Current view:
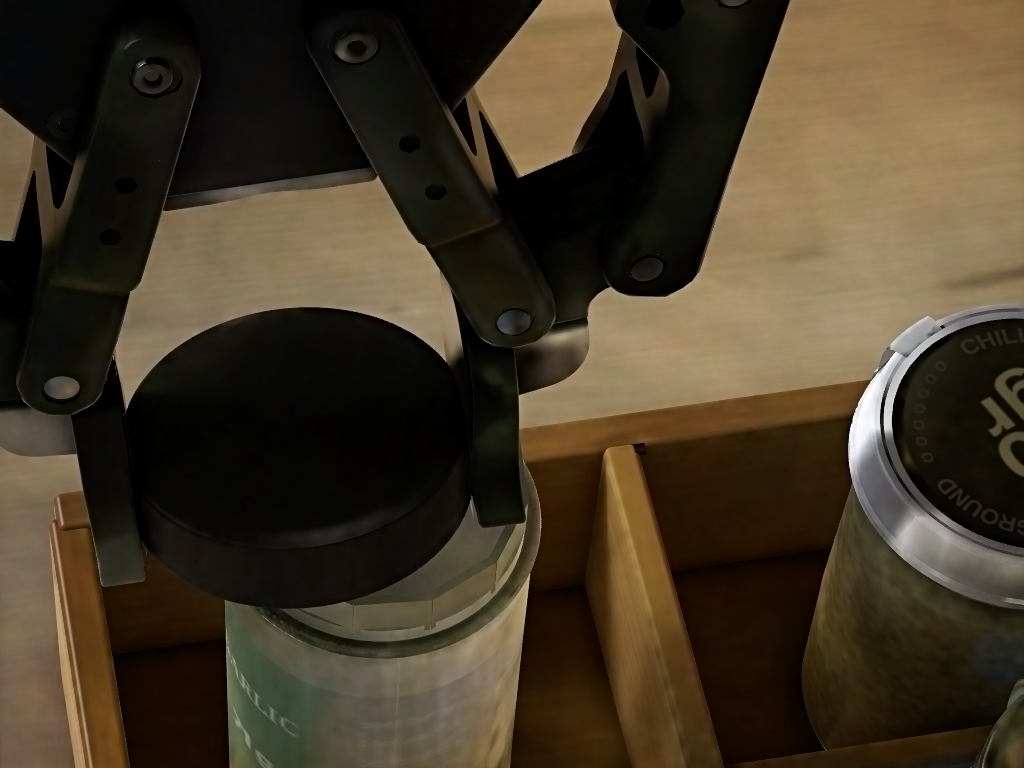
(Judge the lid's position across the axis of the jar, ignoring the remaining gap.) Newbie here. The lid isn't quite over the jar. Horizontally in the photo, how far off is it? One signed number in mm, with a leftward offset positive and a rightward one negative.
+11.4 mm

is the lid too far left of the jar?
yes

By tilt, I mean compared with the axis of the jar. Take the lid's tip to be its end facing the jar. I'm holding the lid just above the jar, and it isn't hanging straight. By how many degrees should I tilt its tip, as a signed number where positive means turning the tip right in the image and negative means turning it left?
-5°

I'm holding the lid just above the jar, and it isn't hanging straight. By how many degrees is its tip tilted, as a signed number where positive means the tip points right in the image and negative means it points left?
5°

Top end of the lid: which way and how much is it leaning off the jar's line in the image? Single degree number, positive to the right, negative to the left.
-5°

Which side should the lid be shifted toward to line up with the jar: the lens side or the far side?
the far side

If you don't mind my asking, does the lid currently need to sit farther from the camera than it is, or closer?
farther

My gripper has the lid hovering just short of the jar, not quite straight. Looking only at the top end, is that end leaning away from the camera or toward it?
Away from the camera.

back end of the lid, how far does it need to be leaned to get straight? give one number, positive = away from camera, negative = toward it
-11°
